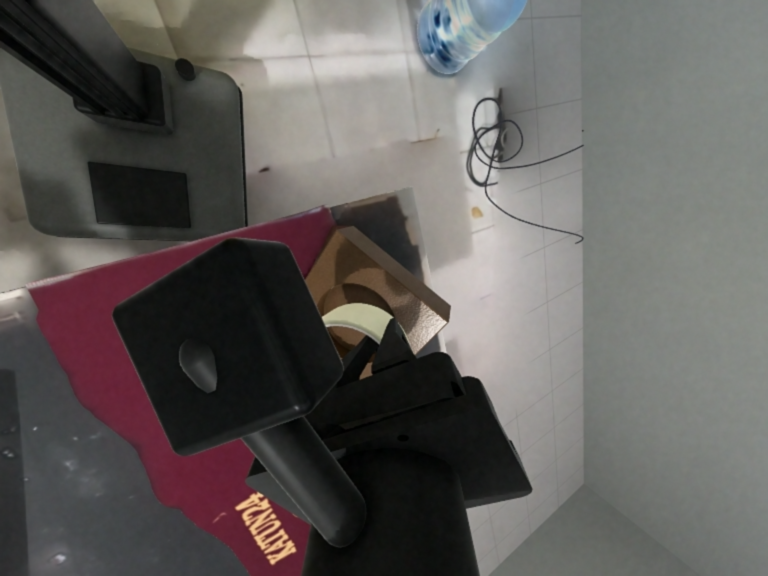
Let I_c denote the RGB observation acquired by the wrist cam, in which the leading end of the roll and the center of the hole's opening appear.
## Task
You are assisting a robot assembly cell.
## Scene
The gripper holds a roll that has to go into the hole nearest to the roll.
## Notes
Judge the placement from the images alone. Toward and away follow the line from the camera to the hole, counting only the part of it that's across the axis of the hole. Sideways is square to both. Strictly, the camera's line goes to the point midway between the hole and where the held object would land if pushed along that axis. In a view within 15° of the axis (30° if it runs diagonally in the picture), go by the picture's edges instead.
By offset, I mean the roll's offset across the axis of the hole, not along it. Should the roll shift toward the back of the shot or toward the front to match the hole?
Toward the back
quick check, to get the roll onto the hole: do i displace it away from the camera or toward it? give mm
away from the camera, 14.2 mm
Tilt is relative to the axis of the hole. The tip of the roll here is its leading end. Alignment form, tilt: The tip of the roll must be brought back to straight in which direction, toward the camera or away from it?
The tip must be brought back 9° toward the camera.
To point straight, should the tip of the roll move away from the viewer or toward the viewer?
toward
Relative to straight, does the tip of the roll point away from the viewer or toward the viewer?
away
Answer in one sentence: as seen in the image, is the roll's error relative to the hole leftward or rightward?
Its error is rightward.
